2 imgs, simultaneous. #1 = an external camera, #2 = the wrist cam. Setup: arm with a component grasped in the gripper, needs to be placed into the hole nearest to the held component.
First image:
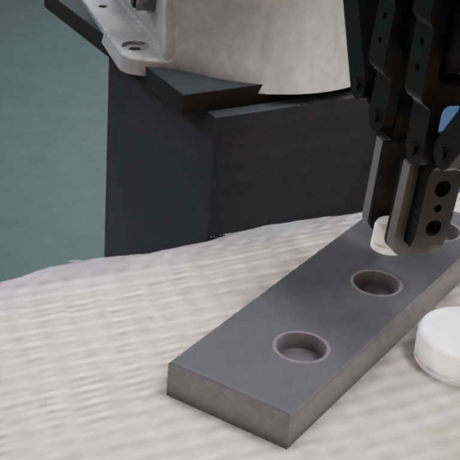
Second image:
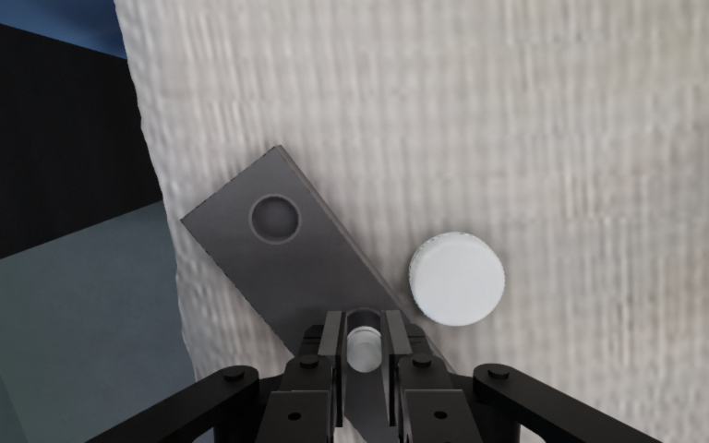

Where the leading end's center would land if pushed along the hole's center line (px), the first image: (383, 282)
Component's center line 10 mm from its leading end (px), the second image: (364, 357)
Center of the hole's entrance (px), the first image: (376, 282)
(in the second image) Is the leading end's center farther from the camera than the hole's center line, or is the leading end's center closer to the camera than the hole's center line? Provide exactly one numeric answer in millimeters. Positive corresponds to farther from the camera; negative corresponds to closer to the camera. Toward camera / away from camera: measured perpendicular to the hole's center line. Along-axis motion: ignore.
-2.8
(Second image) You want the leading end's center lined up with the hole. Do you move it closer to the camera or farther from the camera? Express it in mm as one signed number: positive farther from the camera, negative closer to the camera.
2.8
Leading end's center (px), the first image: (388, 246)
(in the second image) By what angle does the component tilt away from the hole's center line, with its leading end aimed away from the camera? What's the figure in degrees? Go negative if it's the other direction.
-0.5
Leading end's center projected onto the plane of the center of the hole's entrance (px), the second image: (364, 324)
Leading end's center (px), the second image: (364, 343)
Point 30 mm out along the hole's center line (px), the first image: (386, 214)
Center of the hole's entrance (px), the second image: (363, 330)
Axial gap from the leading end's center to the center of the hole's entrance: 15.9 mm
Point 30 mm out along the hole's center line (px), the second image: (363, 370)
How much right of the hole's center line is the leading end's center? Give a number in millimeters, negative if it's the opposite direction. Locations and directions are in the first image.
2.6
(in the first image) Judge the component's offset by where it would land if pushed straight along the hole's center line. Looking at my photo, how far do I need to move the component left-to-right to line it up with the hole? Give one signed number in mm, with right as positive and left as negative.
-2.6 mm
